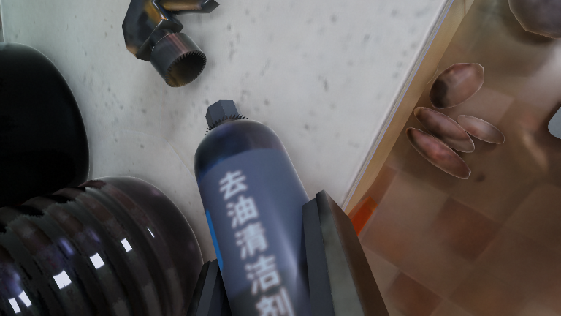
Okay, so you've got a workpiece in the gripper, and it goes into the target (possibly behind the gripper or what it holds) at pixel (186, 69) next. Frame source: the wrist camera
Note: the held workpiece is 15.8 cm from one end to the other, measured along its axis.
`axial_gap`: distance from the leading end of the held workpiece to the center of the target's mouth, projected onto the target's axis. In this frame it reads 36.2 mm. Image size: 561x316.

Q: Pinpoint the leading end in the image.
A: (222,112)

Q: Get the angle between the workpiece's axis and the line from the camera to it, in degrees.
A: 48.3

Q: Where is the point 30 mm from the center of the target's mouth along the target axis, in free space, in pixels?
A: (215,104)

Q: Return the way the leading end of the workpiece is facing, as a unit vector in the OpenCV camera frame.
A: [-0.36, -0.79, 0.50]

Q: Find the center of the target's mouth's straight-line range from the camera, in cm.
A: 20.5 cm

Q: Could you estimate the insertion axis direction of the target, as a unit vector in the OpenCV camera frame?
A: [-0.64, -0.75, 0.17]

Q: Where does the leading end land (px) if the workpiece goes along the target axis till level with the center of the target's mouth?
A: (186,69)

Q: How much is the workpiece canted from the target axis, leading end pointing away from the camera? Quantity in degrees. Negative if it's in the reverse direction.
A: 20.5

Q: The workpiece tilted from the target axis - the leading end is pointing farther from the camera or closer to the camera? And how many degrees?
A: 20.5° farther

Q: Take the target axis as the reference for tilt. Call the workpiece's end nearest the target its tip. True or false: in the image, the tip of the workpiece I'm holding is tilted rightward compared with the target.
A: True

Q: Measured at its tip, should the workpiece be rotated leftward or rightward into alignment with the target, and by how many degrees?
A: Leftward, 14.8°

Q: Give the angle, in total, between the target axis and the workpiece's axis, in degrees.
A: 25.2
